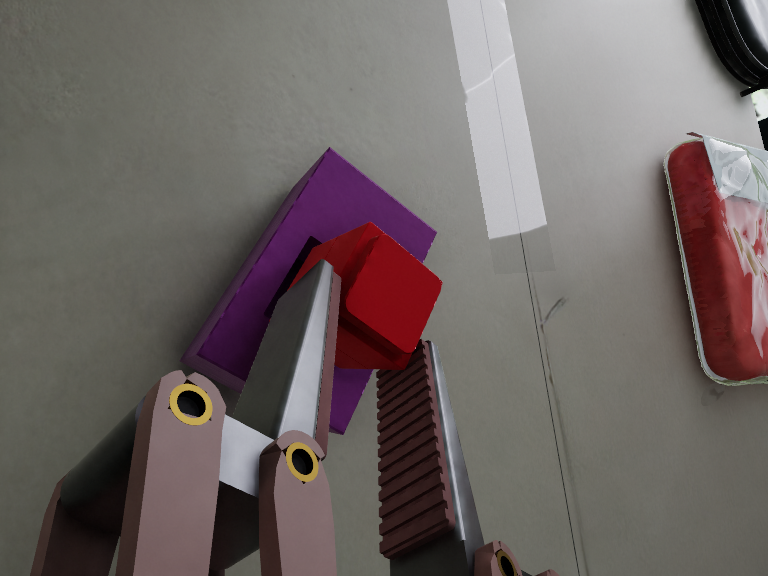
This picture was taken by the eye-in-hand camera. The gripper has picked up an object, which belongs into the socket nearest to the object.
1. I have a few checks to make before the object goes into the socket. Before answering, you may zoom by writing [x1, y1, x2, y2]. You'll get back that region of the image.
[160, 140, 450, 430]
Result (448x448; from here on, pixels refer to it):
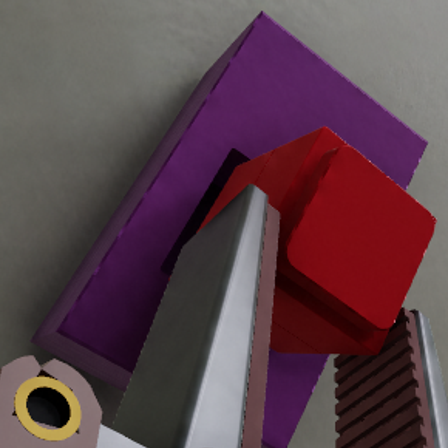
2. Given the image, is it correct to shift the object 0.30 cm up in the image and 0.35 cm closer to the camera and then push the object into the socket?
Not yet. That move goes the wrong way. Swing the object's back end 4 degrees up in the image and 3 degrees closer to the camera, pivoting on its leading end. Move the object 0.30 cm up in the image and 0.35 cm farther from the camera. Then guide it straight in.
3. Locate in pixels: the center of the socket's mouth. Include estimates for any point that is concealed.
(258, 245)
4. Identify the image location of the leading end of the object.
(258, 259)
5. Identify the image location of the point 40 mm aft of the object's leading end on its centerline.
(356, 239)
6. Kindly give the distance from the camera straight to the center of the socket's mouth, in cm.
17.6 cm
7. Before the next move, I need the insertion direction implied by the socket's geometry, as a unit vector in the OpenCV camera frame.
[-0.49, 0.18, 0.85]
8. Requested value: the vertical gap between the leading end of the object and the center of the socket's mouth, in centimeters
0.48 cm
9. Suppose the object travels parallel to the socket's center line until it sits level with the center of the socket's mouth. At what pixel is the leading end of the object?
(250, 262)
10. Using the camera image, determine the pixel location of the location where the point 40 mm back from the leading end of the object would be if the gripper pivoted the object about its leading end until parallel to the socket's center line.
(342, 229)
